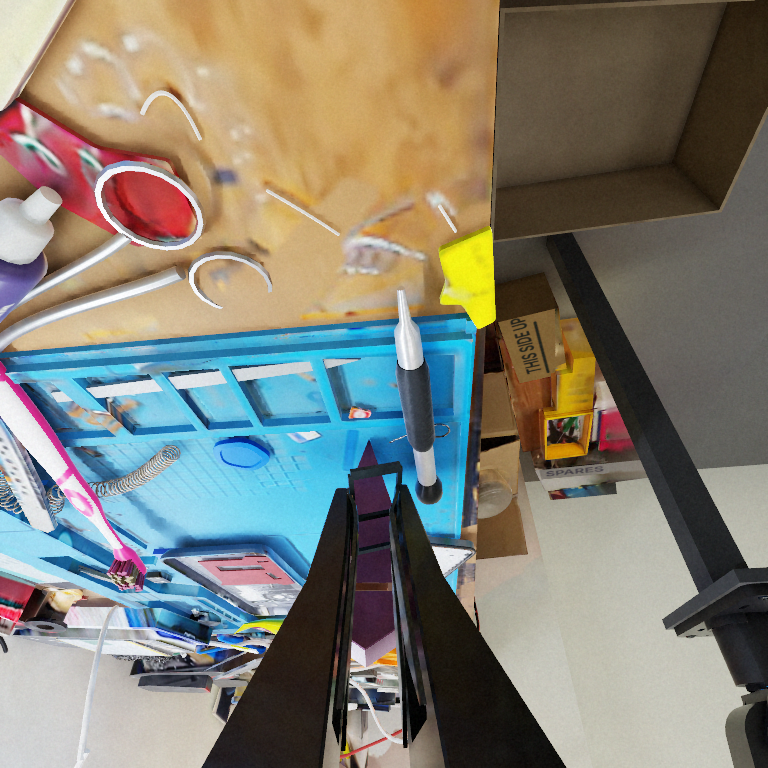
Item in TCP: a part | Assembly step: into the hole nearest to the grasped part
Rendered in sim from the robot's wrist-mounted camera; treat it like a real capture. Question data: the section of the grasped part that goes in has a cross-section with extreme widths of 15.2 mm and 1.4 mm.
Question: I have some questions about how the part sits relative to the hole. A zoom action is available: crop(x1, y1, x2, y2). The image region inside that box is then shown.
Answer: crop(280, 430, 480, 630)
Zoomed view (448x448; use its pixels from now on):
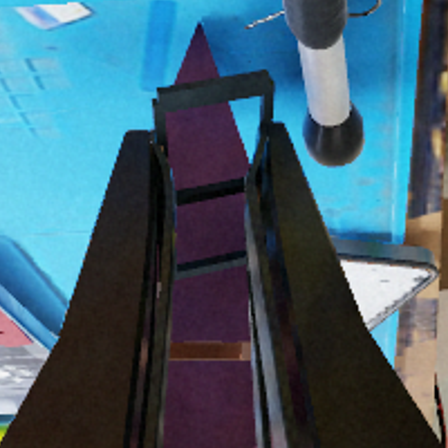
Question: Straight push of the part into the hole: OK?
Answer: Not yet. Tilt the part's rear end 22.4° toward the camera, pivoting on its leading end. Turn it 15.2° clockwise, as seen from its rear end. Move the part 3.6 mm left and 2.5 mm toward the camera. Then guide it straight in.
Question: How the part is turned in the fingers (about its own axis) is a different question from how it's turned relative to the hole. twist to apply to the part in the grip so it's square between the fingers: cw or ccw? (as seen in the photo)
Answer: cw
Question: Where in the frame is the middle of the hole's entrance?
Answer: (192,351)
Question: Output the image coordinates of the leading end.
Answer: (215,267)
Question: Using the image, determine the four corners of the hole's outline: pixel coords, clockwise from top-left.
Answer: (143,343), (242,343), (242,359), (142,359)
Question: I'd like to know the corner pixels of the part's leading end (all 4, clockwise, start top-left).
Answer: (165,274), (261,252), (264,260), (168,281)
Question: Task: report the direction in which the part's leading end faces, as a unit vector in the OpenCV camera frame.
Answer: [-0.01, 0.89, 0.46]
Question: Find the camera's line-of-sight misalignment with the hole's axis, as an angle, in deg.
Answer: 15.0
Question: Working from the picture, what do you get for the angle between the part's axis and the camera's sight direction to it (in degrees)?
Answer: 41.6
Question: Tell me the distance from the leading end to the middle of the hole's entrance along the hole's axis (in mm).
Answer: 32.0
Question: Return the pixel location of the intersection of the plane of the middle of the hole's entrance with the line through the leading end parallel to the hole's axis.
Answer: (214,334)
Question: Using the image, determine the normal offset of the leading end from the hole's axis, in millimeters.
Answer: 4.3
